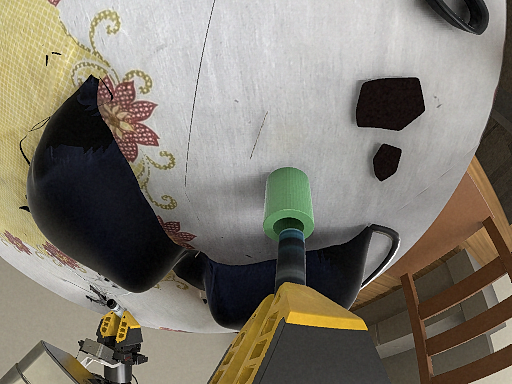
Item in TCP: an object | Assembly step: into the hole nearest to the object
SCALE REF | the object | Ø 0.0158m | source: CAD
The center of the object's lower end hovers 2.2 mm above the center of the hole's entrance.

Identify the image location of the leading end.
(291, 236)
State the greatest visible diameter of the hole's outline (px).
31
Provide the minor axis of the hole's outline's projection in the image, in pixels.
20
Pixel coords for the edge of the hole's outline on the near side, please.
(288, 217)
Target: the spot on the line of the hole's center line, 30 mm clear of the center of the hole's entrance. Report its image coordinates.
(288, 272)
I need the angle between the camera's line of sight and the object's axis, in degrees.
52
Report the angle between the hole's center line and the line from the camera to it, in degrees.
50
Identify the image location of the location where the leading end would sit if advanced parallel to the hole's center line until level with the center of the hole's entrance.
(291, 233)
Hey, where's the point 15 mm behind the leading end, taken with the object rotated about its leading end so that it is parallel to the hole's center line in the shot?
(291, 257)
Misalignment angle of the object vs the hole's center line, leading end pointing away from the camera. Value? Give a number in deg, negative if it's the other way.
-1
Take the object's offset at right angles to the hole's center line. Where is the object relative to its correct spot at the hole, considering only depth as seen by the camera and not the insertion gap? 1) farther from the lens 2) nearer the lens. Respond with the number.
1
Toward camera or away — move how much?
5.0 mm toward the camera.
